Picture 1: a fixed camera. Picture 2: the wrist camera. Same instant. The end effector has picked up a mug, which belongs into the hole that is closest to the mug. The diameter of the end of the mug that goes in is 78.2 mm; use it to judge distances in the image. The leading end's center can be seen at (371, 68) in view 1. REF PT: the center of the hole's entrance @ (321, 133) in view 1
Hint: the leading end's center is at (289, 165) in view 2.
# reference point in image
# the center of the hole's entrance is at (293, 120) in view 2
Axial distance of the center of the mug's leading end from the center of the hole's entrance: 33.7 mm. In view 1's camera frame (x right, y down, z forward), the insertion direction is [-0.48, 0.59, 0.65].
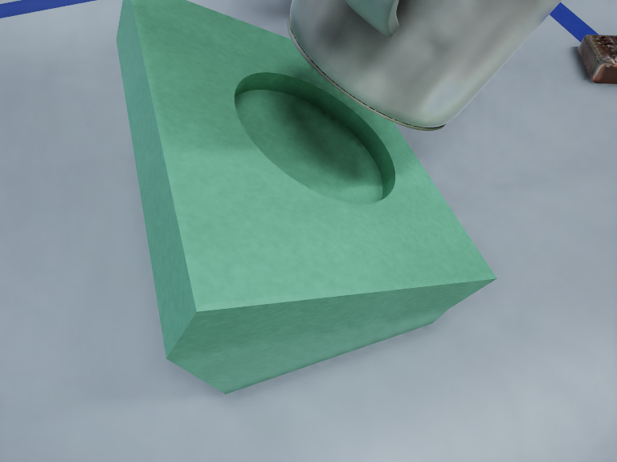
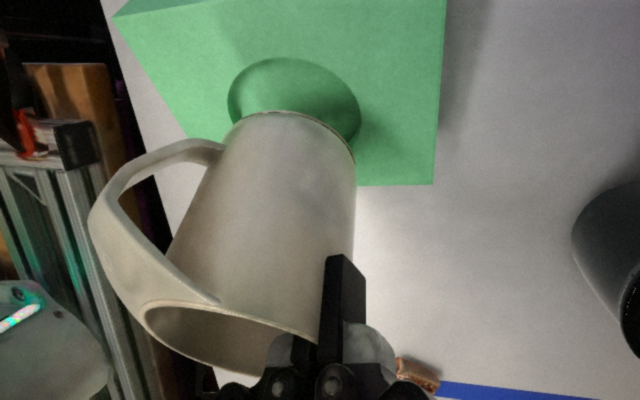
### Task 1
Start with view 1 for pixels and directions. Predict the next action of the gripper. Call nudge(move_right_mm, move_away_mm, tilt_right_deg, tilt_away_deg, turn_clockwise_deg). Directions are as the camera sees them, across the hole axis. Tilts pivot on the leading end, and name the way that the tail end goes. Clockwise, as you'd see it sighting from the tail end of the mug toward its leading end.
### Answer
nudge(-2.2, -5.1, 2, 0, 0)
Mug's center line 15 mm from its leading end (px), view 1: (393, 33)
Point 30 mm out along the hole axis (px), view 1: (359, 76)
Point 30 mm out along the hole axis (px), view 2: (284, 154)
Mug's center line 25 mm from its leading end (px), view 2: (280, 198)
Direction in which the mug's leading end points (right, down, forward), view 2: [0.13, -0.77, 0.63]
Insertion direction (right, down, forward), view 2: [0.14, -0.79, 0.60]
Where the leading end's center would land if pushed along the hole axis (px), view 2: (299, 126)
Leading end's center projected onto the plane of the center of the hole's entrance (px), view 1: (328, 131)

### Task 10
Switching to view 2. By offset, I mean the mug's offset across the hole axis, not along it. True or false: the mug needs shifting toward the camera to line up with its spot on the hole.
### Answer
True

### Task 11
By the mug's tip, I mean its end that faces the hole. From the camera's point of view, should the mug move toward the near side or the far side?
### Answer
Toward the near side.

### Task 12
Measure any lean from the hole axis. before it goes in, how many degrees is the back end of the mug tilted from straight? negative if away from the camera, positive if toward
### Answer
+2°

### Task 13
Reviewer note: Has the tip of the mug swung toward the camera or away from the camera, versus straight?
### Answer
The tip has swung 2° away from the camera.
